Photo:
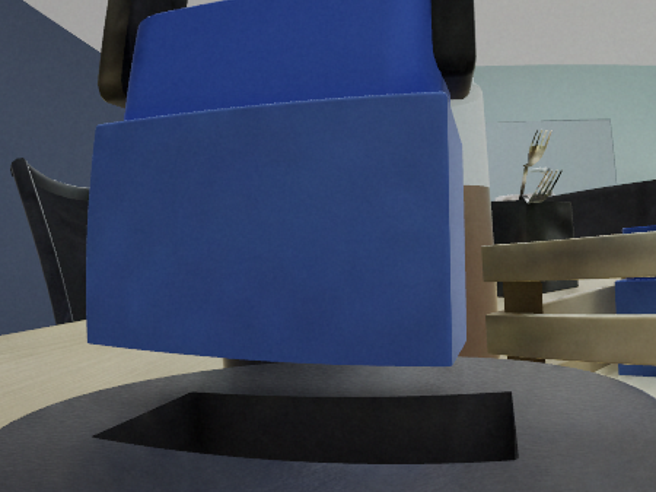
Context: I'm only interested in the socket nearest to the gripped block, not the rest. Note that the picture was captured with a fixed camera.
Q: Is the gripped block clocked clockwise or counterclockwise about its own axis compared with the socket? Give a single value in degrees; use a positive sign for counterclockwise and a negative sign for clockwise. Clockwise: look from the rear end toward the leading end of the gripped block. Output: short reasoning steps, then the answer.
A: Across its leading end, its midline runs from [137, 336] to [460, 350]
Matched to the socket, that would run from [136, 336] to [460, 350]
So it's rolled about 1° clockwise
Final answer: -1

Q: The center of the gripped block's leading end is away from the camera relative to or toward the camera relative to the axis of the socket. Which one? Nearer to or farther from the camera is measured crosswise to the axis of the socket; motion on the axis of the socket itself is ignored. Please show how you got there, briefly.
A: Leading end at [279, 347], socket at [309, 423]
Gap along the axis ≈ 11.1 mm
Pushed straight in, it lands at [285, 408]
Its miss has a component of 16.3 px away from the camera
Scale that way ≈ 1.67 px/mm
Offset = 16.3 / 1.67 = 9.8 mm
Final answer: away

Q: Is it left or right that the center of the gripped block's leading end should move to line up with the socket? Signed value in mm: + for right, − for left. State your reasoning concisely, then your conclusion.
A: Leading end at [279, 347], socket at [309, 423]
Gap along the axis ≈ 11.1 mm
Pushed straight in, it lands at [285, 408]
Its miss has a component of 21.3 px left
Scale that way ≈ 5.91 px/mm
Offset = 21.3 / 5.91 = 3.6 mm
Final answer: 3.6

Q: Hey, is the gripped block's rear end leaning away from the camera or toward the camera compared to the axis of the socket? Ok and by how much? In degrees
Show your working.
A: If it were straight, the gripped block would be seen about 81° from end-on
It's seen about 83° from end-on
Its rear end leans 83 - 81 = 2° away from the camera, so its leading end points toward the camera
Final answer: away, 2°

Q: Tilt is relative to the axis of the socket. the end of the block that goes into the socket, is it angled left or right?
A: left

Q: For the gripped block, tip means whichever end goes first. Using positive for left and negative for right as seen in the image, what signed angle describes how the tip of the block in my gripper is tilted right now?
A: 4°

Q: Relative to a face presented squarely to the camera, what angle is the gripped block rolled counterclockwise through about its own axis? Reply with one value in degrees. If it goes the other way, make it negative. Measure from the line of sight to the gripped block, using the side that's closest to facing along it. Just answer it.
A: -24

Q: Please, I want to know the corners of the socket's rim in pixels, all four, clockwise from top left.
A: [89, 437], [191, 391], [511, 391], [519, 460]

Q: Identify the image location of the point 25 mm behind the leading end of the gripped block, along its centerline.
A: [278, 202]

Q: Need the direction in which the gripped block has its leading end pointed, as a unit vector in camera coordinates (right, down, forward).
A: [0.02, 0.99, -0.12]
